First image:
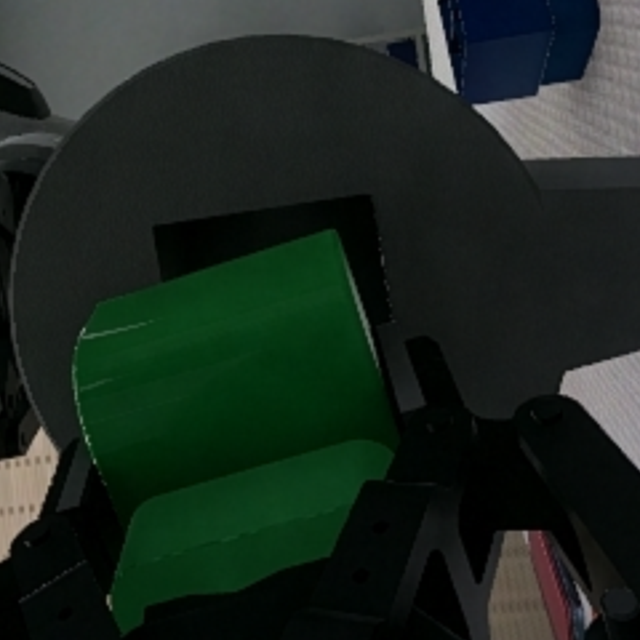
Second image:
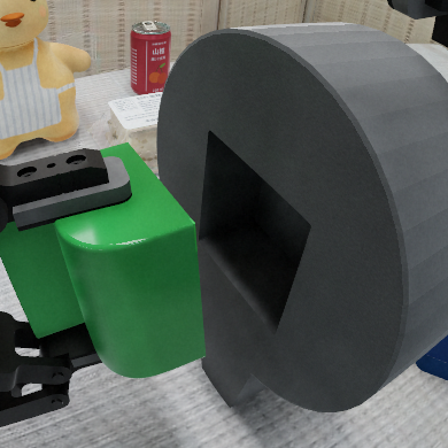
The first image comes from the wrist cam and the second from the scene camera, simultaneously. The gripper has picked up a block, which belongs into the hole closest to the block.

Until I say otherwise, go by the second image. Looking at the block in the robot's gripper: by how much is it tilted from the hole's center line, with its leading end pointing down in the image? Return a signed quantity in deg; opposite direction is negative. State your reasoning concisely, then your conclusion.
Leading end at (164, 247)
50 mm back along its center line: (37, 290)
If it were straight, that would be at (38, 292)
The difference has a component of 2.3 px up in the image
At about 2.83 px/mm, that's 2.3 / 2.83 = 0.8 mm
Its tail end leans asin(0.8 / 50) = 1° that way, so its leading end points down in the image
=> 1
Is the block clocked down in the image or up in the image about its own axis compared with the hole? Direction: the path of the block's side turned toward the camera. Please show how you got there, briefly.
Across its leading end, its midline runs from (155, 174) to (172, 304)
Matched to the hole, that would run from (160, 181) to (167, 297)
So it's rolled about 9° up in the image
=> up
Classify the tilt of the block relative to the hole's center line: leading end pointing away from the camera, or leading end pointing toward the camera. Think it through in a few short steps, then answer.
If it were straight, the block would be seen about 71° from end-on
It's seen about 76° from end-on
Its tail end leans 76 - 71 = 5° away from the camera, so its leading end points toward the camera
=> toward
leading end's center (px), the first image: (254, 380)
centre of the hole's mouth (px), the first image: (278, 317)
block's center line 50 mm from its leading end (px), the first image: (245, 499)
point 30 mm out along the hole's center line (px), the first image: (269, 356)
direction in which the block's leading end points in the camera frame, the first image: [0.05, -0.17, 0.98]
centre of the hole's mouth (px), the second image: (242, 234)
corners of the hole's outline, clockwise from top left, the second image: (208, 128), (312, 225), (274, 336), (198, 240)
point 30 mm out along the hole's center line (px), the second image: (178, 259)
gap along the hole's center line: 33.7 mm
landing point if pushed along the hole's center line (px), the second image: (238, 220)
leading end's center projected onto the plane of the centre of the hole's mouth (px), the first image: (266, 334)
